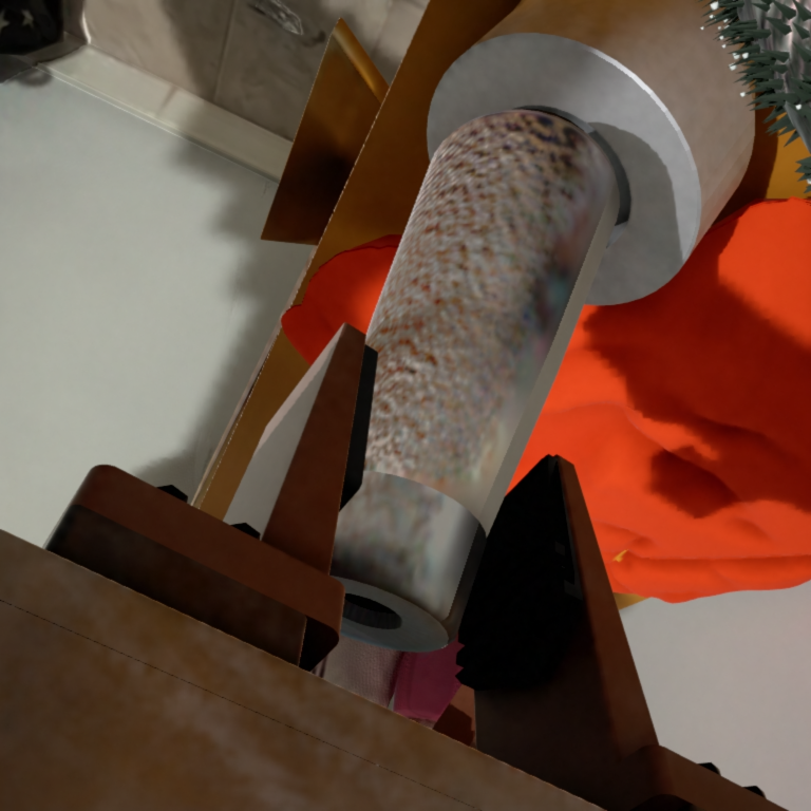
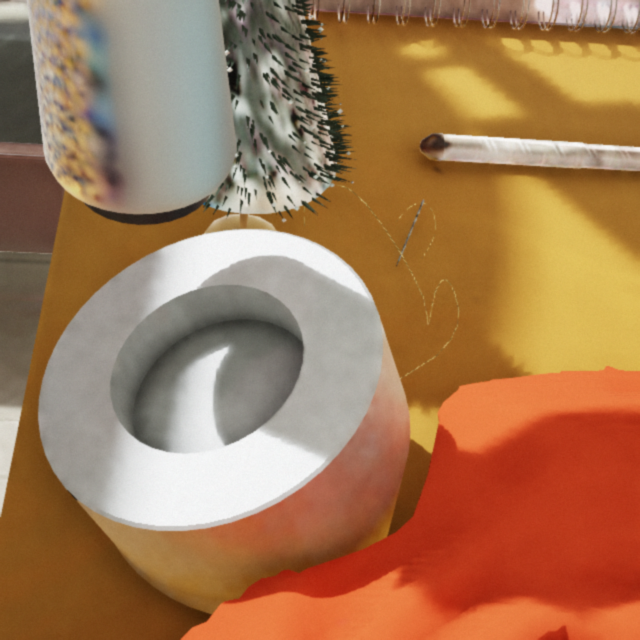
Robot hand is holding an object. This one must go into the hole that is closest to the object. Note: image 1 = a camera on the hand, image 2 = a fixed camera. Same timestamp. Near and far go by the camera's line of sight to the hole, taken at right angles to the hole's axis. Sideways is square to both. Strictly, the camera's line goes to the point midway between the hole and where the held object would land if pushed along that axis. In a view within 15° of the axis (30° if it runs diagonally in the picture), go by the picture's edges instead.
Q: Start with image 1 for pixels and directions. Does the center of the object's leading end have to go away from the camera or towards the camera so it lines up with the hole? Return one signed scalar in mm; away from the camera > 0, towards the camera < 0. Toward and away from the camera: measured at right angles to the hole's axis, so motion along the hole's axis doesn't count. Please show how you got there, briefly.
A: Image 1: leading end at (532, 168), hole at (551, 185)
Image 2: leading end at (145, 181), hole at (205, 364)
Let g be the gap along the axis, d the offset away from image 1's camera, and s the offset to the right in image 1
s ≈ -6.5 mm
In image 1 it looks 0.0 mm out along the axis: 0.69 g + 0.72 d + 0.01 s = 0.0
In image 2 it looks 43.8 mm out along the axis: 0.64 g - 0.68 d - 0.36 s = 43.8
Solving: g = 32.1 mm, d = -30.7 mm
Final answer: 30.7
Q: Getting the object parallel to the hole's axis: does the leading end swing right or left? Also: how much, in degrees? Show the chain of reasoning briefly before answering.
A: Leading end at (532, 168)
50 mm back along its center line: (472, 328)
If it were straight, that would be at (406, 301)
The difference has a component of 66.2 px right
At about 5.08 px/mm, that's 66.2 / 5.08 = 13.0 mm
Its tail end leans asin(13.0 / 50) = 15° that way, so its leading end points left
Final answer: Right, 15 degrees
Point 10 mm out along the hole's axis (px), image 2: (191, 340)
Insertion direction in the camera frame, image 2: [0.24, 0.59, 0.77]
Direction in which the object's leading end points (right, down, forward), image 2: [-0.03, 0.69, 0.72]
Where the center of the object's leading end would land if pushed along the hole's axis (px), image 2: (190, 267)
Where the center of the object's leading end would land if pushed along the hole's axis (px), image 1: (597, 98)
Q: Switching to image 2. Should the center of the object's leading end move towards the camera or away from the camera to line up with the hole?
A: Towards
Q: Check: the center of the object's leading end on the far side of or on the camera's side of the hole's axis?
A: Far side
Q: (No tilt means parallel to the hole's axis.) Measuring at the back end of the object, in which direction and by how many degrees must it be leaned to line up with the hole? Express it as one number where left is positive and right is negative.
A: +17°
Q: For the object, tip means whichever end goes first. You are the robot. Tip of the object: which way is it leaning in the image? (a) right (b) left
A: b
